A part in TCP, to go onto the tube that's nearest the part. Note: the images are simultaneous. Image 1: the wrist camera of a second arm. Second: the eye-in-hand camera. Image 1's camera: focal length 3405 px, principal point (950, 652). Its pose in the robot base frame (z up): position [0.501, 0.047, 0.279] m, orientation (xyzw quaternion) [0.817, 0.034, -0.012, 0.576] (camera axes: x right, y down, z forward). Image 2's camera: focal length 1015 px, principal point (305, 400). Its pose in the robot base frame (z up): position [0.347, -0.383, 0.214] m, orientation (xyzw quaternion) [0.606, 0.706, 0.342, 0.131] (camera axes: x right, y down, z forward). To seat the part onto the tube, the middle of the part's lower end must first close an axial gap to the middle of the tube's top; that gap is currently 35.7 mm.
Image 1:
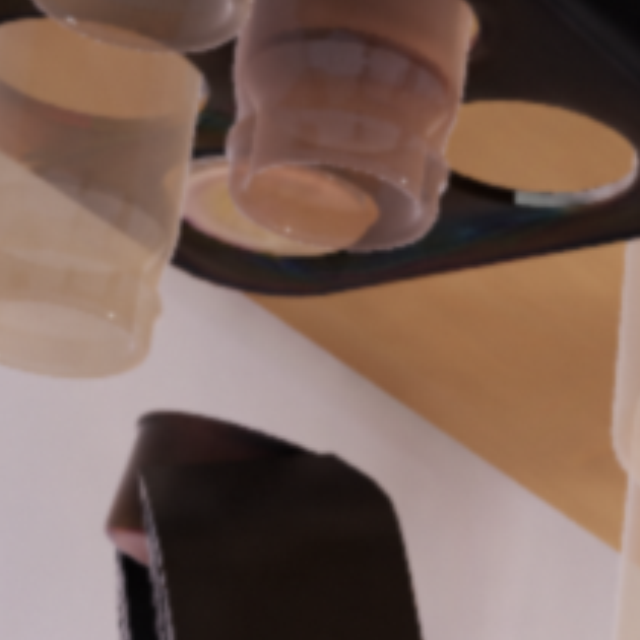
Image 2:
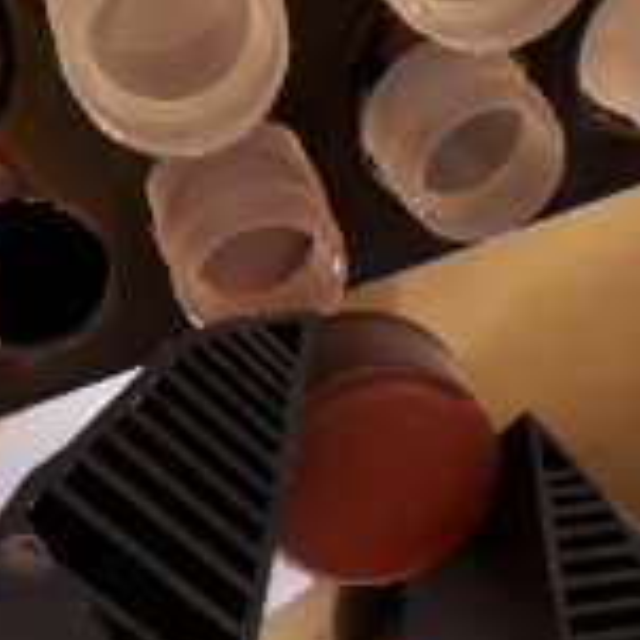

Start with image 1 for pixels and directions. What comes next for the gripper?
Tilt the part's rear end 11.2° right and 9.7° towards the camera, pivoting on its leading end. Shift the part 4.1 mm right and 1.8 mm away from the camera. Then guide it straight on.
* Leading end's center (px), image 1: (262, 459)
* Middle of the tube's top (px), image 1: (331, 207)
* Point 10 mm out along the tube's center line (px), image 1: (322, 279)
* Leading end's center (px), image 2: (349, 422)
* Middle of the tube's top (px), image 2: (266, 287)
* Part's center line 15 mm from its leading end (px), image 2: (375, 483)
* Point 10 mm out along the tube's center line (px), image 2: (280, 325)
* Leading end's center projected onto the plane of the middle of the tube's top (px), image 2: (287, 268)
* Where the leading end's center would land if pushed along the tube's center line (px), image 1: (299, 195)

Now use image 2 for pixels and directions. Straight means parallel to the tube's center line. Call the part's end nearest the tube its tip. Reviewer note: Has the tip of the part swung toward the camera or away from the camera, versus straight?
The tip has swung 14.8° away from the camera.

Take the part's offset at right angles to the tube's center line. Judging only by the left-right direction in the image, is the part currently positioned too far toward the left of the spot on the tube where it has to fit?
No

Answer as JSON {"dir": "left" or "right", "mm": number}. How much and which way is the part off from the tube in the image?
{"dir": "right", "mm": 4.1}
